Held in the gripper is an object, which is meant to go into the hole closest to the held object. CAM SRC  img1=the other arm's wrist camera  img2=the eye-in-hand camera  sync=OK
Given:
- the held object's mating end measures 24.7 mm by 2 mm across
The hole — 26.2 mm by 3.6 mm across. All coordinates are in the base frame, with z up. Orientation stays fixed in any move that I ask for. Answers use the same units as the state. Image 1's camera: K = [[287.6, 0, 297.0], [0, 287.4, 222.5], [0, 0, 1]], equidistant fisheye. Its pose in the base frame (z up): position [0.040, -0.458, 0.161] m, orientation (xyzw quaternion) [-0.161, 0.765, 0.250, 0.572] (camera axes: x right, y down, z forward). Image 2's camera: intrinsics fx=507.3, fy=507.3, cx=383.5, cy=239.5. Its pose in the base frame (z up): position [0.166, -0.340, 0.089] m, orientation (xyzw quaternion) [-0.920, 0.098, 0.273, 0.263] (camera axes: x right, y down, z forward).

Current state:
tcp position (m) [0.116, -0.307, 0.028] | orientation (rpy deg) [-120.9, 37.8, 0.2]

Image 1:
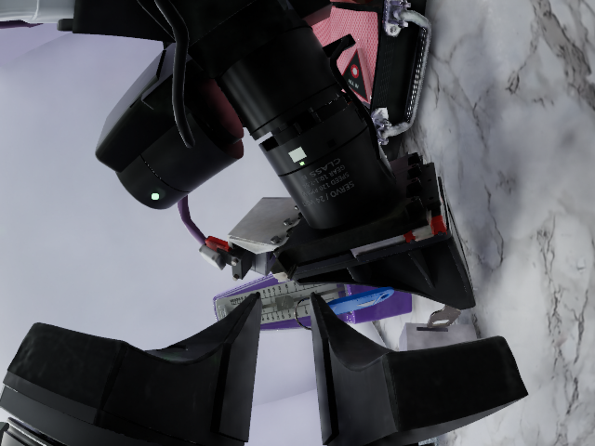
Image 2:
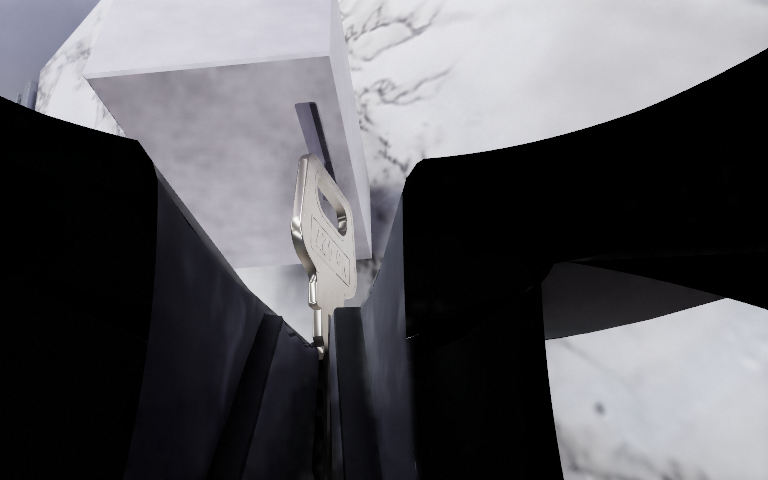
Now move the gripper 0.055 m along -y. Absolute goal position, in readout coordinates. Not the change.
[0.116, -0.362, 0.028]
